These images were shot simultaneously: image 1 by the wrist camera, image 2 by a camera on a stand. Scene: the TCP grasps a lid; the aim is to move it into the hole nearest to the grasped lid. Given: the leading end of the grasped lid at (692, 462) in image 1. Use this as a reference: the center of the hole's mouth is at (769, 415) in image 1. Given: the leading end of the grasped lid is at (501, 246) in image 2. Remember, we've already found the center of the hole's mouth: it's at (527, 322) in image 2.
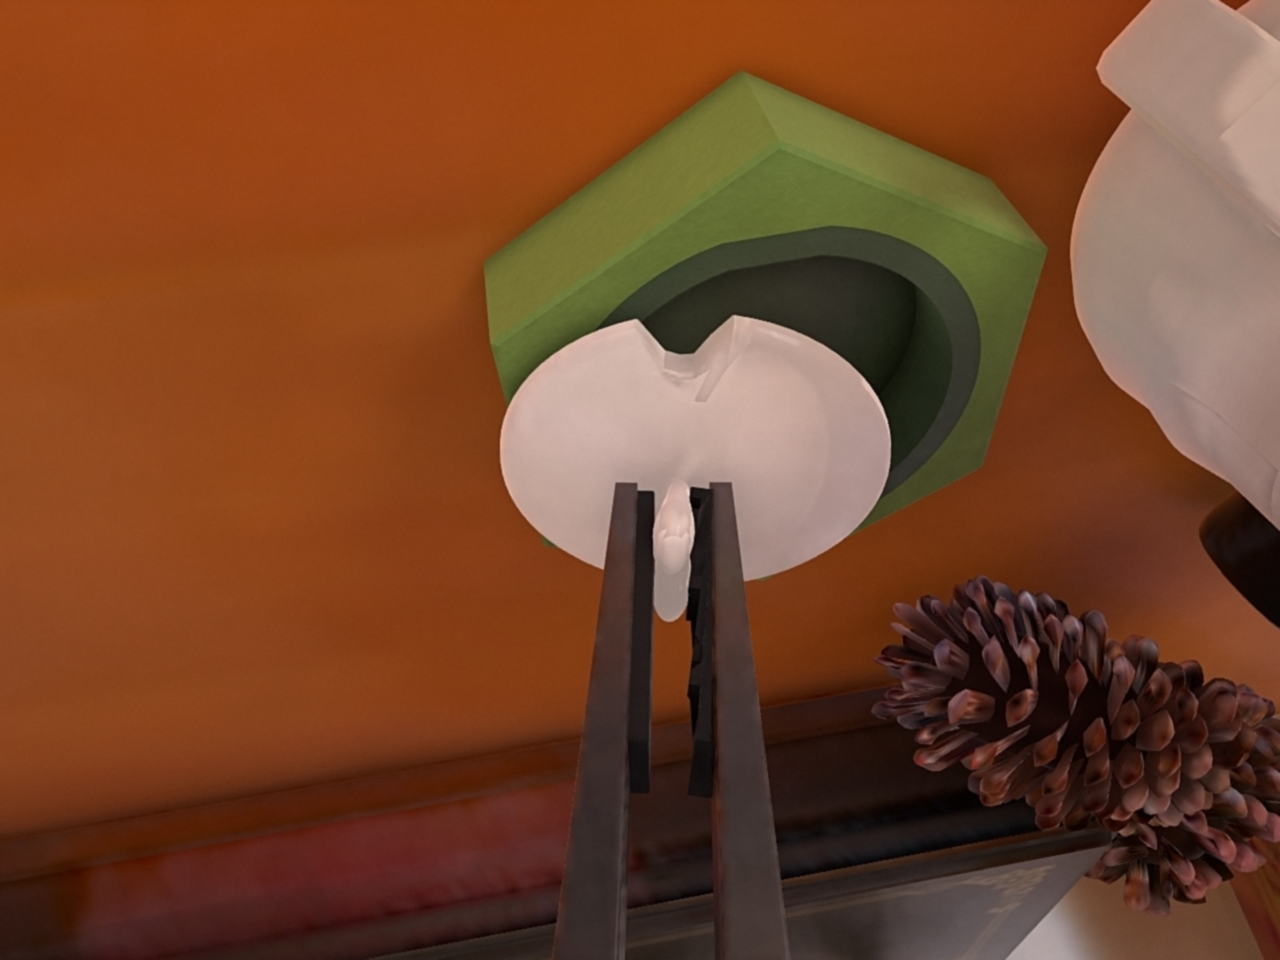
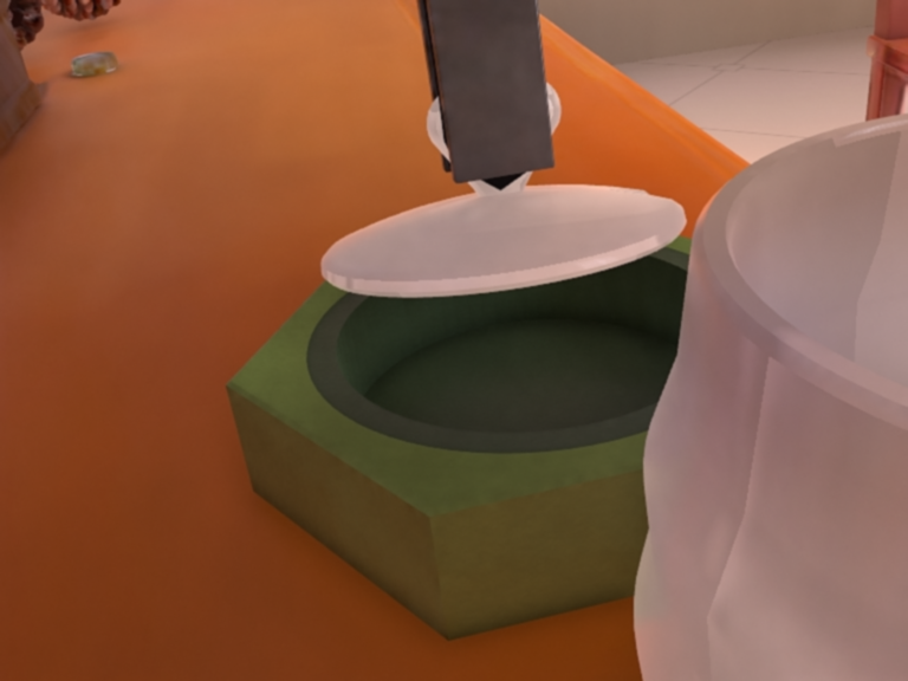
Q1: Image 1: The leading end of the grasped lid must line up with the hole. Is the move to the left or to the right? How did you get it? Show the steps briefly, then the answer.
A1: Leading end at (692, 462), hole at (769, 415)
Gap along the axis ≈ 9.2 mm
Pushed straight in, it lands at (683, 429)
Its miss has a component of 86.2 px to the left
Scale that way ≈ 4.93 px/mm
Offset = 86.2 / 4.93 = 17.5 mm
=> Right
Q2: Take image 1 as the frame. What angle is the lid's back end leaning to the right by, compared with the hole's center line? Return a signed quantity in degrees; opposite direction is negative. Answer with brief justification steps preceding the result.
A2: Leading end at (692, 462)
20 mm back along its center line: (692, 543)
If it were straight, that would be at (715, 540)
The difference has a component of 21.7 px to the left
At about 5.49 px/mm, that's 21.7 / 5.49 = 4.0 mm
Its back end leans asin(4.0 / 20) = 12° that way, so its leading end points to the right
=> -12
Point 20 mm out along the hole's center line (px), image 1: (796, 487)
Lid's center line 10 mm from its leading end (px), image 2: (495, 198)
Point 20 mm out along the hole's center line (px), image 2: (519, 228)
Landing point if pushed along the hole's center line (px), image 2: (505, 285)
